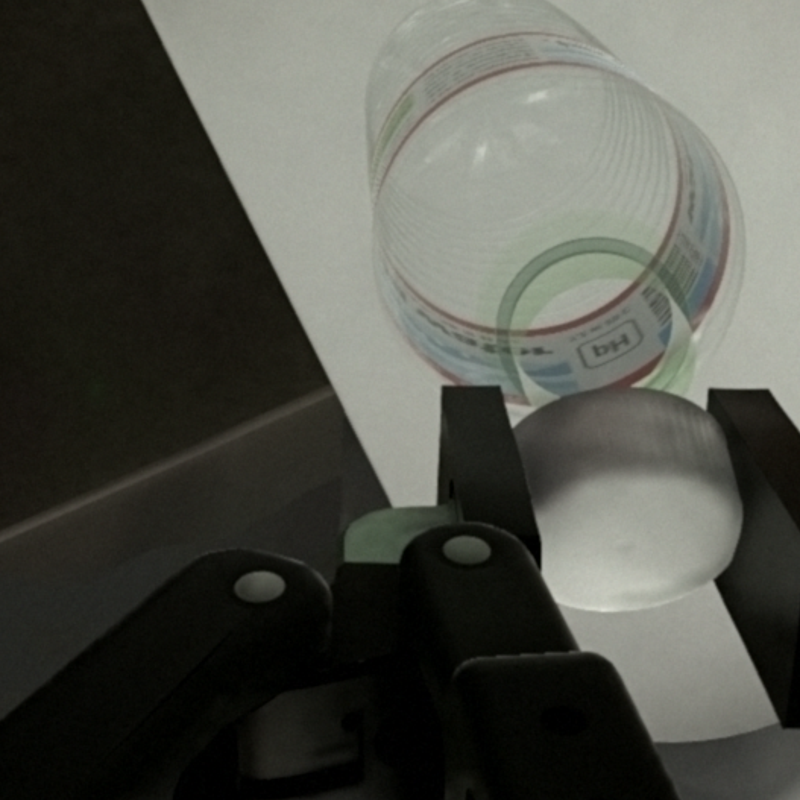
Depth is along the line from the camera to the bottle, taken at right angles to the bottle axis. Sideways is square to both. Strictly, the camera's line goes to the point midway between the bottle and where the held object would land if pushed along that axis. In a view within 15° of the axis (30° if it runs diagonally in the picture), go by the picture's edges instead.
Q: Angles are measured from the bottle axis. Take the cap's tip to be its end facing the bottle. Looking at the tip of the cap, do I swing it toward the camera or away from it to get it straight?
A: Away
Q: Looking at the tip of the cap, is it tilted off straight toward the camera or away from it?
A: Toward
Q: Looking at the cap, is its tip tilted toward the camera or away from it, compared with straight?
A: toward
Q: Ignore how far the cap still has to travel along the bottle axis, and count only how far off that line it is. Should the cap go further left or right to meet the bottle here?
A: right
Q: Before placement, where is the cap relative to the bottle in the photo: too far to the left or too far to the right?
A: It's too far to the left.
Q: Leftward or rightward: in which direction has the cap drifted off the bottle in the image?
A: Leftward
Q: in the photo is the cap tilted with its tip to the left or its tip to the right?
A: right
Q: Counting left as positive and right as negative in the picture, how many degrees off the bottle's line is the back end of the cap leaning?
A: 9°
